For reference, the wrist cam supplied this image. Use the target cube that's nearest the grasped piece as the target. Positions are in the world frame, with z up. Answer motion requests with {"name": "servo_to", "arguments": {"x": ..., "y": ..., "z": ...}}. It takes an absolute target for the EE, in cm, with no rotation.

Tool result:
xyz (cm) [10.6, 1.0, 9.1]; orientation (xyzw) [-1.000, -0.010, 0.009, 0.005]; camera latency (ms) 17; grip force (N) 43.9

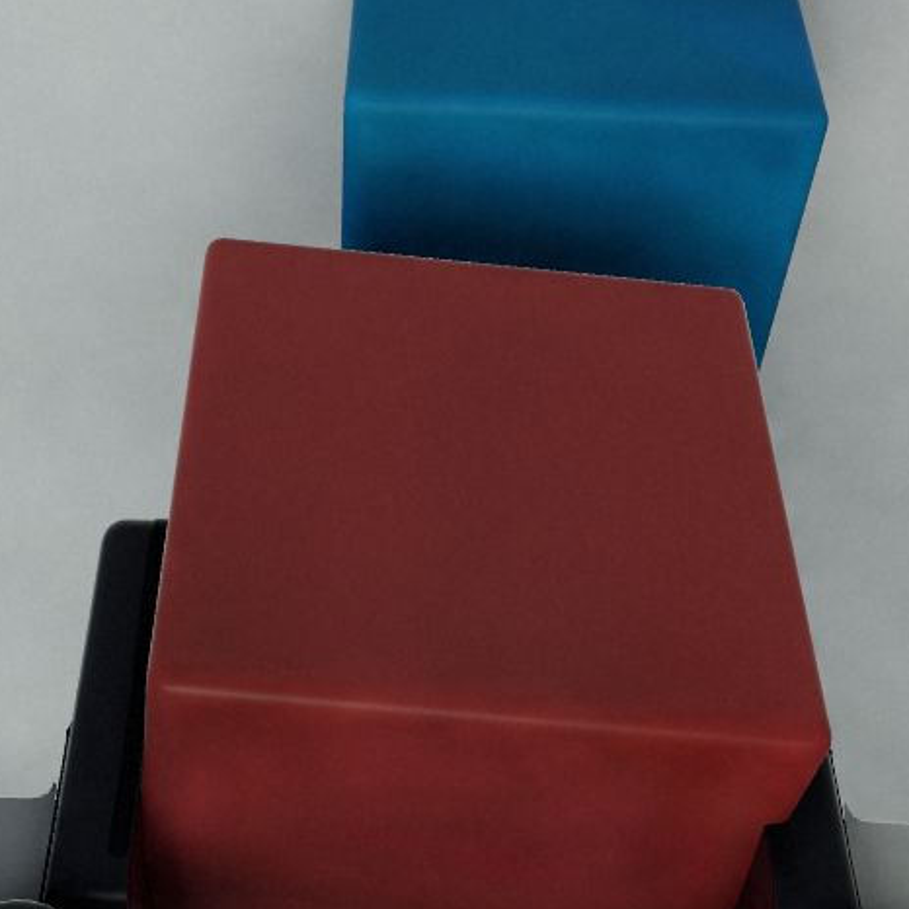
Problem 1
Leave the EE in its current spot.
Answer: {"name": "servo_to", "arguments": {"x": 10.6, "y": 1.0, "z": 9.1}}
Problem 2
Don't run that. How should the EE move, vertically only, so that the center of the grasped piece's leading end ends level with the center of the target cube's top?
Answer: {"name": "servo_to", "arguments": {"x": 10.6, "y": 1.0, "z": 6.6}}
